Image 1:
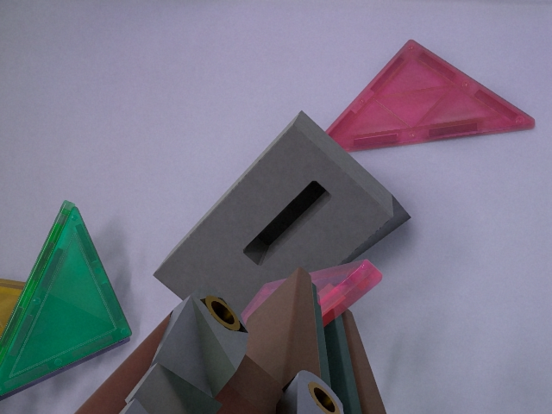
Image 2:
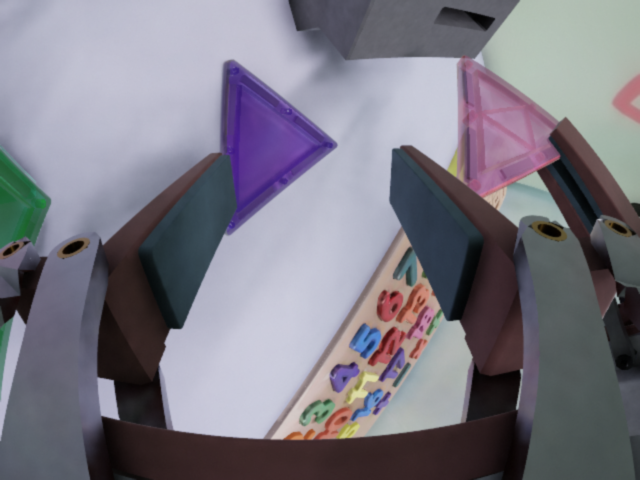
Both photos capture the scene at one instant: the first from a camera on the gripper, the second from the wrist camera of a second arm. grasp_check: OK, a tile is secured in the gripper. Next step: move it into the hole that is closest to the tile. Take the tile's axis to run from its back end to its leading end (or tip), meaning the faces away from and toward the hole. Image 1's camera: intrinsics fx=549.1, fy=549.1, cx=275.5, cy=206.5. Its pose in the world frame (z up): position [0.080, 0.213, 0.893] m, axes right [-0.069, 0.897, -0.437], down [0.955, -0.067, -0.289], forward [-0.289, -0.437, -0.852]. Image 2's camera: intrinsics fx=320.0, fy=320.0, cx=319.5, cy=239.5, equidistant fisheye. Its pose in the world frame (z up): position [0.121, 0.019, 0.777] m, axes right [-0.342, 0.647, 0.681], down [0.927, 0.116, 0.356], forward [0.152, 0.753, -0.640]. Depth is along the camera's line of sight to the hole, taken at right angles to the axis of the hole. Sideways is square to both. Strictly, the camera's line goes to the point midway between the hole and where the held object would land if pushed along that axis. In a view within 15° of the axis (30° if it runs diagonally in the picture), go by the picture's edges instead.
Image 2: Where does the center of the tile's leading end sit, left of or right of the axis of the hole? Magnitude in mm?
15 mm left

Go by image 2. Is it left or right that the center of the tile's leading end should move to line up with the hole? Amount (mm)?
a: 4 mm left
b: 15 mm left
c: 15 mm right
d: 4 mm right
c

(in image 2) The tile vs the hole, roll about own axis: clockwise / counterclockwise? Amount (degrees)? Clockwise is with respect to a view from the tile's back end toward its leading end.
1° clockwise
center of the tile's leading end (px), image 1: (270, 289)
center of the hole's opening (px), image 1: (285, 224)
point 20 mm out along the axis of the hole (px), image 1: (276, 248)
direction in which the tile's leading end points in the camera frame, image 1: [0.17, -0.35, 0.92]
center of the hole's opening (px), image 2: (467, 20)
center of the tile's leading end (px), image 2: (460, 59)
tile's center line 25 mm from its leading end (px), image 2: (499, 105)
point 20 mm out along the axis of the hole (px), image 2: (497, 50)
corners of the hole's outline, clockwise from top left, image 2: (443, 6), (495, 18), (485, 31), (432, 23)
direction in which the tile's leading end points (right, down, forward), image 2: [-0.45, -0.87, 0.22]
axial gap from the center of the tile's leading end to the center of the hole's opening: 17 mm
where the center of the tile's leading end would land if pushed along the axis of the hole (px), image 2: (435, 33)
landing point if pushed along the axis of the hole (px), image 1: (278, 266)

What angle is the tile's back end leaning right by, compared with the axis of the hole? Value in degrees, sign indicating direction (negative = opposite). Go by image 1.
-1
